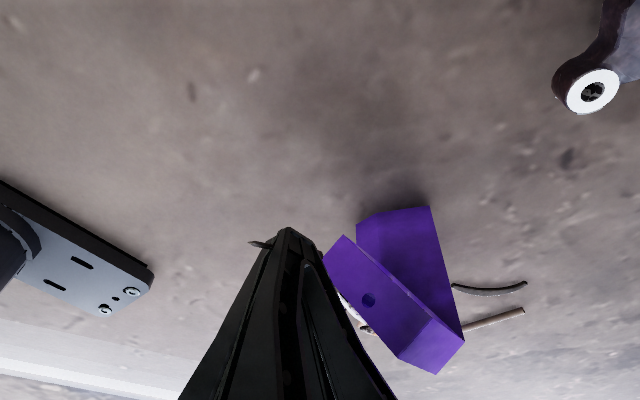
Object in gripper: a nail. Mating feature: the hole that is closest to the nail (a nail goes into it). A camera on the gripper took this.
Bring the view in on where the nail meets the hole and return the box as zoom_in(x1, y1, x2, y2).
zoom_in(230, 130, 410, 310)
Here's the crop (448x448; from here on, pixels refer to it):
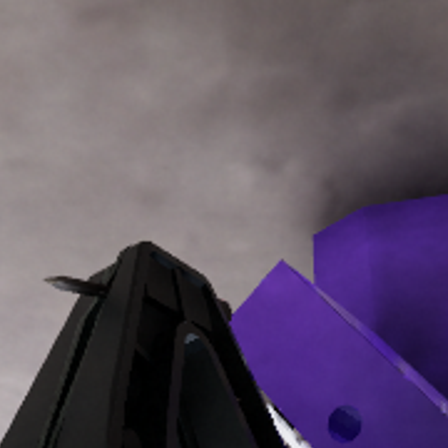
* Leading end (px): [219, 314]
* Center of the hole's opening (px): [344, 423]
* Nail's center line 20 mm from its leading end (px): [125, 295]
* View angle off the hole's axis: 32 degrees
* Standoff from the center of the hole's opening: 30 mm
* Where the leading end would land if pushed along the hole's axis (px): [326, 384]
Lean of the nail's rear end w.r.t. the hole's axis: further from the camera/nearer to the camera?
Nearer
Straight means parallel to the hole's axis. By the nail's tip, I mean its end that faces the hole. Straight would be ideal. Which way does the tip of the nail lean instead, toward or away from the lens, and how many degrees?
Away from the lens, 9°
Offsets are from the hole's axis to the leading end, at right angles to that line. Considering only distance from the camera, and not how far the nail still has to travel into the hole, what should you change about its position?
Move it closer to the camera
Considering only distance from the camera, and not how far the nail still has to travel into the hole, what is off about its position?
It is too far from the camera
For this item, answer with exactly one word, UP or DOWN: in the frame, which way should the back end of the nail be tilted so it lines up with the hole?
UP
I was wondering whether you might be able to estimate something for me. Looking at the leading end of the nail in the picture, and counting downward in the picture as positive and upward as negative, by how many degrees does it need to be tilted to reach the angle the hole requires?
+12°
